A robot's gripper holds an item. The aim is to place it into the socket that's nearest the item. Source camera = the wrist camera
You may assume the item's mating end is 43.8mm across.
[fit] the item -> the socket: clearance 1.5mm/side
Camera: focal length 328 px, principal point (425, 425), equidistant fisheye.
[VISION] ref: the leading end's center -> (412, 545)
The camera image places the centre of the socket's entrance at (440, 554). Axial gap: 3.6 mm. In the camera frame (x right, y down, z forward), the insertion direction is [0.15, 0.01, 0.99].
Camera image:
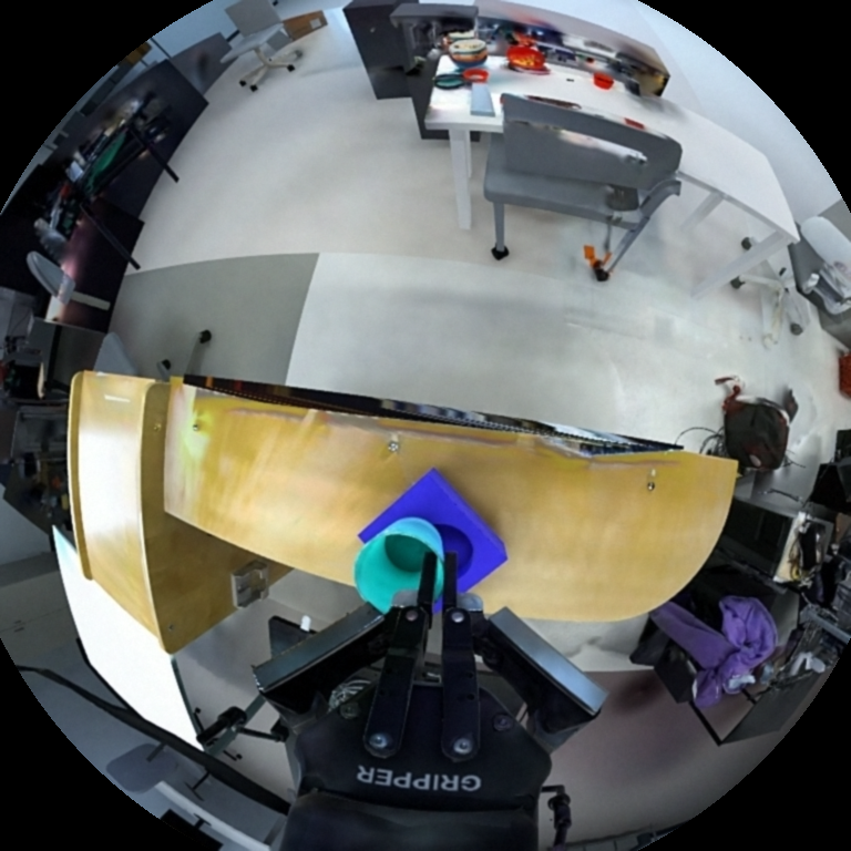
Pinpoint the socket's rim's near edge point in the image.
(452, 526)
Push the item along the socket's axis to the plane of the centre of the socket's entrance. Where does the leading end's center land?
(413, 543)
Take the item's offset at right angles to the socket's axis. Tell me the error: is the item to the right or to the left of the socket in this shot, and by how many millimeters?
To the left, 21.1 millimeters
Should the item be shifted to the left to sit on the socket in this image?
No
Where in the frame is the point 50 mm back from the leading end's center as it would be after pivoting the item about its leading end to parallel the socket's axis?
(396, 575)
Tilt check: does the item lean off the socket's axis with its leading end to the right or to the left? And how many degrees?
0°
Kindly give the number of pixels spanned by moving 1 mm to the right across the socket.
1.4
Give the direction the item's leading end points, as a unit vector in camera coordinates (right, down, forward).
[0.10, 0.12, 0.99]
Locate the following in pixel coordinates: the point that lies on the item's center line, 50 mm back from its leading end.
(400, 566)
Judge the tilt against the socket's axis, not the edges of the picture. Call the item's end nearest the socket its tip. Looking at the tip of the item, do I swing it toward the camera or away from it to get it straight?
Toward
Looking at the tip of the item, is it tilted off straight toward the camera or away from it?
Away
